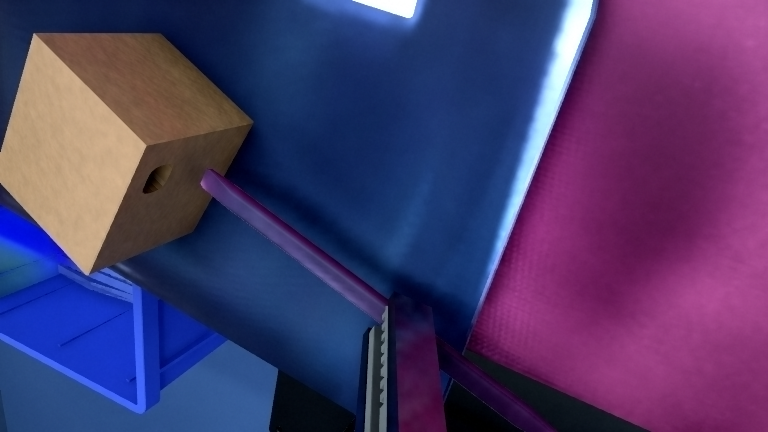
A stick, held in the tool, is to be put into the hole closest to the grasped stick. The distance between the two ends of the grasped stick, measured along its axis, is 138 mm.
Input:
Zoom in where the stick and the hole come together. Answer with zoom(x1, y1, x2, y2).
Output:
zoom(70, 80, 290, 300)
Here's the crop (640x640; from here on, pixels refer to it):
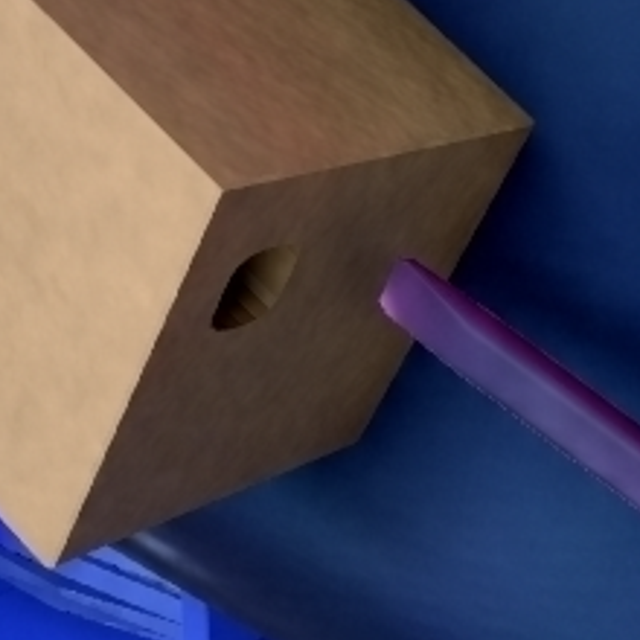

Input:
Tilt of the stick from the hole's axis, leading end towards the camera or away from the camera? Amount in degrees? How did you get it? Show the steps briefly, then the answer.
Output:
If it were straight, the stick would be seen about 66° from end-on
It's seen about 68° from end-on
Its back end leans 68 - 66 = 2° away from the camera, so its leading end points towards the camera
Answer: Towards, 2°

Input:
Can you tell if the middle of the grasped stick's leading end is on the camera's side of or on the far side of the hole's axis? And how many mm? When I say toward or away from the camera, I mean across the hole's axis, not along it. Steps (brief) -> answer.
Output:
Leading end at (390, 279), hole at (255, 287)
Gap along the axis ≈ 11.8 mm
Pushed straight in, it lands at (314, 205)
Its miss has a component of 22.7 px towards the camera
Scale that way ≈ 4.46 px/mm
Offset = 22.7 / 4.46 = 5.1 mm
Answer: Camera's side, 5.1 mm

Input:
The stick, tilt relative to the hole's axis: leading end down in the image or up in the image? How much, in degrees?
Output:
Down, 7°

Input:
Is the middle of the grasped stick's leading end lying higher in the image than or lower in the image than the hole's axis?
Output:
Higher

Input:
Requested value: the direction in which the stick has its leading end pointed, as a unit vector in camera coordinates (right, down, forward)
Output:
[-0.80, -0.59, 0.10]

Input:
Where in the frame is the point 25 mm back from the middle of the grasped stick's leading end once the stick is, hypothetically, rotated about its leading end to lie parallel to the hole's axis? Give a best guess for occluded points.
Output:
(554, 441)
